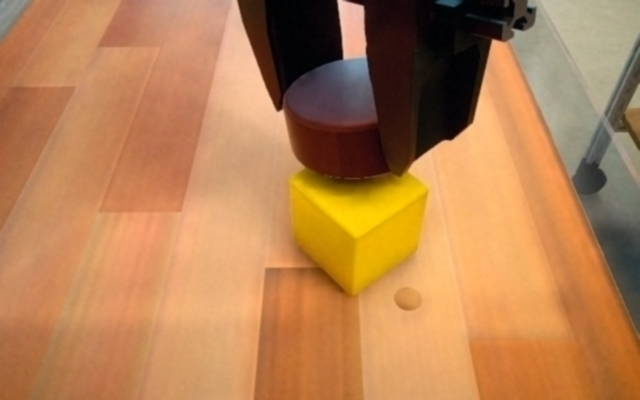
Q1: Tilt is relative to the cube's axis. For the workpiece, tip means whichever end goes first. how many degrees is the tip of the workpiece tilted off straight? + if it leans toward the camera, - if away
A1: +7°
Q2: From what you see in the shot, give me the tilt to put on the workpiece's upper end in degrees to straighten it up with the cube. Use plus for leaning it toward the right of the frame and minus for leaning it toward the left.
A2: 8°
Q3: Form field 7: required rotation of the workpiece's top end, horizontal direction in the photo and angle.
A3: Right, 8°
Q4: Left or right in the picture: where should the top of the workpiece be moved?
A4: Right
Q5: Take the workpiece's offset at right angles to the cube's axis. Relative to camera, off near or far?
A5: Far
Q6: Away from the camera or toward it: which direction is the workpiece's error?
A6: Away from the camera.
